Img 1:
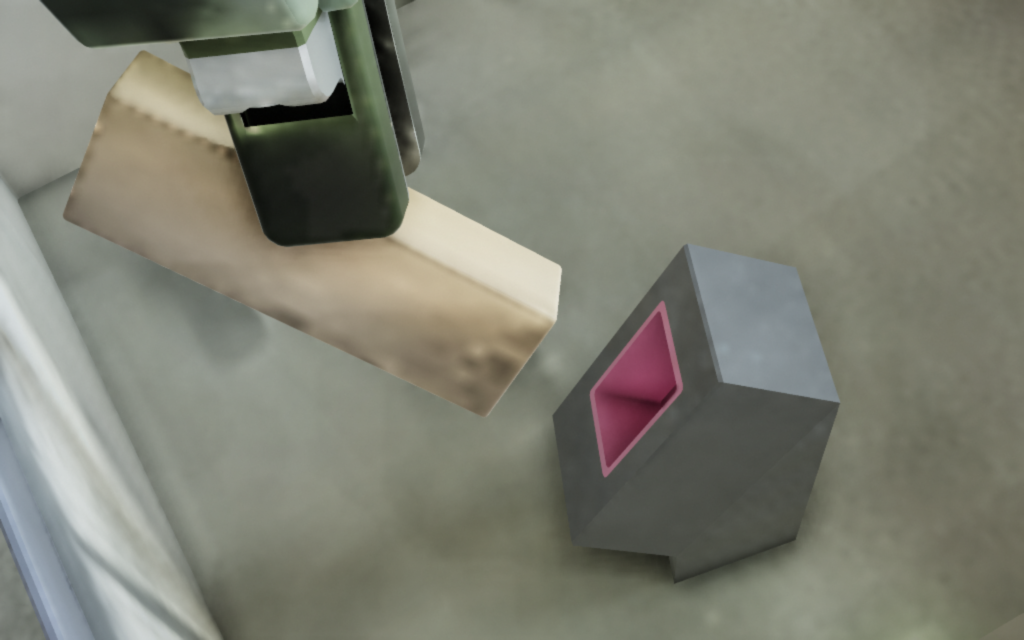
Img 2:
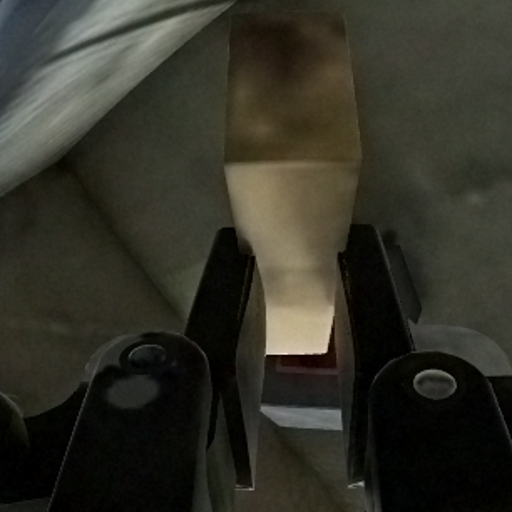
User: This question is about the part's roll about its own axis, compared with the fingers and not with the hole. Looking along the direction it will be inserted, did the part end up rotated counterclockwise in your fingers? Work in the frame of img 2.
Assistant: Yes
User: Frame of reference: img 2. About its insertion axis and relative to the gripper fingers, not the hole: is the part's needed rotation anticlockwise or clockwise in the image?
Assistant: clockwise
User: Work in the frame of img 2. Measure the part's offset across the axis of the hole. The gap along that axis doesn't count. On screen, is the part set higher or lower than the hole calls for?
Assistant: lower
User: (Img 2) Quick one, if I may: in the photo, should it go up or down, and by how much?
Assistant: Up, 6 mm
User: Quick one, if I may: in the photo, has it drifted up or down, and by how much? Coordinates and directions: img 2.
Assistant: Down, 6 mm
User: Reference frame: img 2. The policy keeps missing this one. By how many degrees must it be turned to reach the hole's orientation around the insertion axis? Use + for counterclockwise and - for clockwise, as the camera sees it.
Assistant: -9°
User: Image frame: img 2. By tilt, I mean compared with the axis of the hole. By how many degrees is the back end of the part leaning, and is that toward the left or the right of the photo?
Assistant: 16°, toward the right.
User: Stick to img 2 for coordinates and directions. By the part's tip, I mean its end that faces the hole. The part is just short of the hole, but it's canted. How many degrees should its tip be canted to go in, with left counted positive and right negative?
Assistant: -16°
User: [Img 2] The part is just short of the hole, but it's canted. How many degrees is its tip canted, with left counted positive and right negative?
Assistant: +16°
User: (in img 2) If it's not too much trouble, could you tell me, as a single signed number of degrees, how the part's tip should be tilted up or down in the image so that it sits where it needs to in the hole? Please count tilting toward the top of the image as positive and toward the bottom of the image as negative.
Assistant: -6°
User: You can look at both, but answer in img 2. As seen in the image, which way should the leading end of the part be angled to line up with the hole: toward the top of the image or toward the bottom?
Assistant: bottom
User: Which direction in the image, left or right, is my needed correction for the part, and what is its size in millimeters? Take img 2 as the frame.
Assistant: Left, 1 mm
